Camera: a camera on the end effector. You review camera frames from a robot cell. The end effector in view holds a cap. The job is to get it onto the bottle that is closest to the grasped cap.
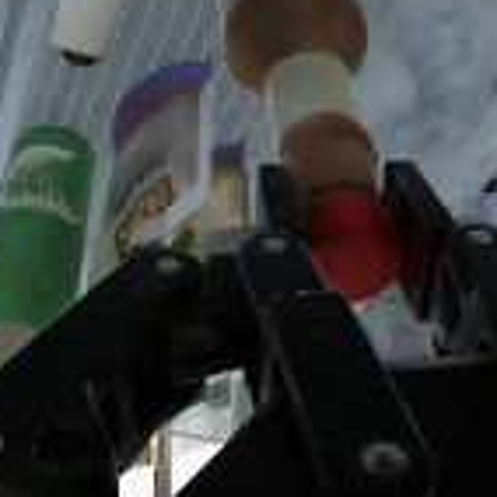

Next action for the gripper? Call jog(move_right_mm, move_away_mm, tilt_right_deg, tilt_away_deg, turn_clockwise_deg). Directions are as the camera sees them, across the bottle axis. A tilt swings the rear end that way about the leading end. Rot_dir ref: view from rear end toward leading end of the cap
jog(0.3, 1.9, 0, -1, 0)
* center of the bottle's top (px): (337, 216)
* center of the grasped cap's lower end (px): (339, 231)
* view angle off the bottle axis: 44°
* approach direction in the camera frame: [0.00, -0.65, 0.76]
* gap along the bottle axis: 6.7 mm
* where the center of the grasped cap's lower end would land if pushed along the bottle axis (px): (335, 211)
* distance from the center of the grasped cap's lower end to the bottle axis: 1.9 mm
